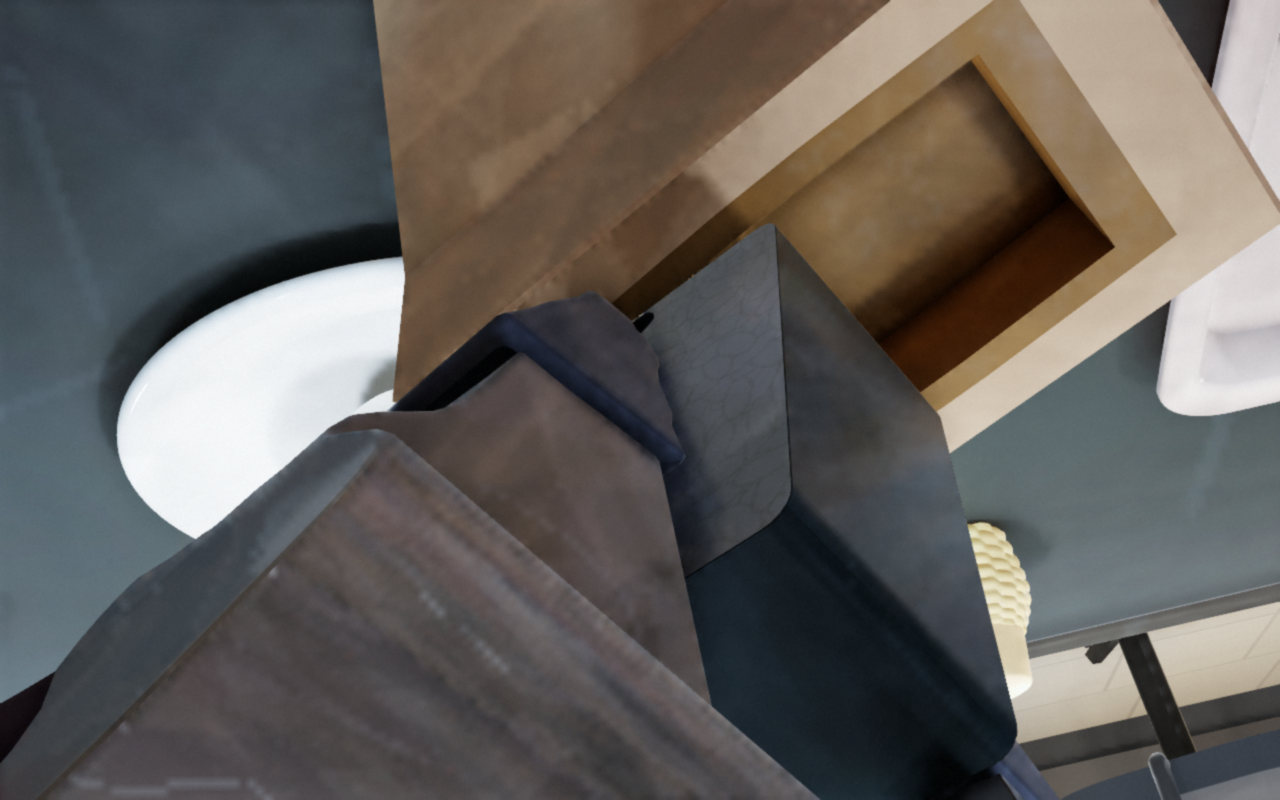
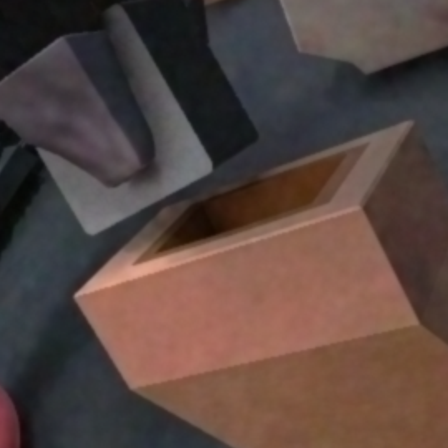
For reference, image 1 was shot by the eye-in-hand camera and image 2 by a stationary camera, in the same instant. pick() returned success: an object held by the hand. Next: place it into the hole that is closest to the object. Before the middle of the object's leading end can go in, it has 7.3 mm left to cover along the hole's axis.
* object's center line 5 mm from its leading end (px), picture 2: [163, 168]
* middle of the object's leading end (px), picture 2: [175, 188]
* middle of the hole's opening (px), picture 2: [250, 204]
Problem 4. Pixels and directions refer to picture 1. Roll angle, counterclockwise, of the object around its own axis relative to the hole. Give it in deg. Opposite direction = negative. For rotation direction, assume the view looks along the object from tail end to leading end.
1
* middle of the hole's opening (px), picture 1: [858, 299]
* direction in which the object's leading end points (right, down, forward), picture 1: [0.06, -0.52, 0.85]
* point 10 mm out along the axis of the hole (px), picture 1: [889, 359]
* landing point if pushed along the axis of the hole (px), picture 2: [191, 217]
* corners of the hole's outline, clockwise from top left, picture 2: [202, 203], [348, 152], [311, 204], [152, 255]
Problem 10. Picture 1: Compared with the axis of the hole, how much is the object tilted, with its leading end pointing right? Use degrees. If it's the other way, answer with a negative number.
9
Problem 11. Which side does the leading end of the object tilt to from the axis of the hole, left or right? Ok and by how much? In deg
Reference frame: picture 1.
9 degrees right
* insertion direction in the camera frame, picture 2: [0.44, 0.86, 0.25]
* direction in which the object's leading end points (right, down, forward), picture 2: [0.49, 0.87, 0.09]
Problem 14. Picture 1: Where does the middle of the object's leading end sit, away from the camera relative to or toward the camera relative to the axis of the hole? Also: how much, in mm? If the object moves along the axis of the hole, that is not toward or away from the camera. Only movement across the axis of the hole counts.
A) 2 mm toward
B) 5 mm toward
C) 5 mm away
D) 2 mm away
D
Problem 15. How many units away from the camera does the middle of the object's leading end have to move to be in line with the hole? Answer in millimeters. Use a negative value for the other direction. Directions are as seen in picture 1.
-2
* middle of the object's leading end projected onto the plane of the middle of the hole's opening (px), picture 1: [664, 392]
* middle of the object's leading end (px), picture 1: [675, 439]
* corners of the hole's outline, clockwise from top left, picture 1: [598, 347], [974, 49], [1118, 250], [762, 505]
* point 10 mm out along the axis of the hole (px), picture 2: [227, 161]
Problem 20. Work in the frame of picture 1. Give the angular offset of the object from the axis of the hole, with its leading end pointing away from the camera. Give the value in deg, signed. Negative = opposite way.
4
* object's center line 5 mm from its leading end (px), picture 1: [672, 474]
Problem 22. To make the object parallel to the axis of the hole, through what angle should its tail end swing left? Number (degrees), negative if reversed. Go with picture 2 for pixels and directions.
-1
